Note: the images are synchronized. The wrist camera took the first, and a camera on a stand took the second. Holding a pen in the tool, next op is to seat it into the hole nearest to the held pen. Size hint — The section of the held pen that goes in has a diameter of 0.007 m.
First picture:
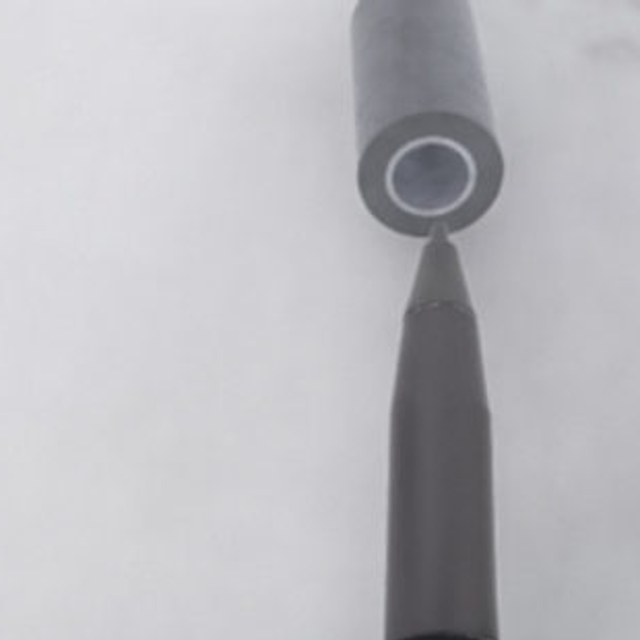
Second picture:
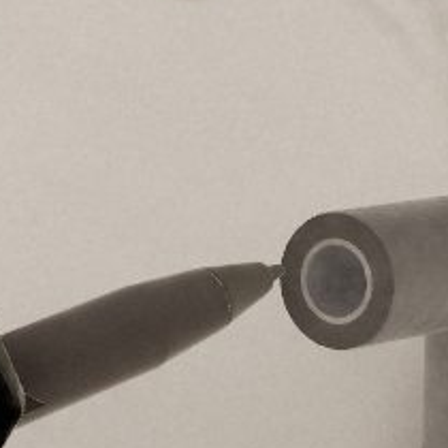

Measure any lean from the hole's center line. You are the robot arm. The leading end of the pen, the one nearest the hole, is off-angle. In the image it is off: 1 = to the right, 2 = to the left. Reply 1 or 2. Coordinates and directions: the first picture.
1
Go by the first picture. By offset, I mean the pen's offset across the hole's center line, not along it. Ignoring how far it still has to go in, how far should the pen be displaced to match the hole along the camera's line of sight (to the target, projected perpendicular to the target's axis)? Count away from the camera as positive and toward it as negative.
+2.8 mm
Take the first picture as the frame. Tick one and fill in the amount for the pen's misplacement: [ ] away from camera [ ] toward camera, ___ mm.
Toward camera, 2.8 mm
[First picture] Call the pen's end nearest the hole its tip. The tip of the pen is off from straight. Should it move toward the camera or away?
away
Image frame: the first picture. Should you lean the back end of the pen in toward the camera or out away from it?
toward
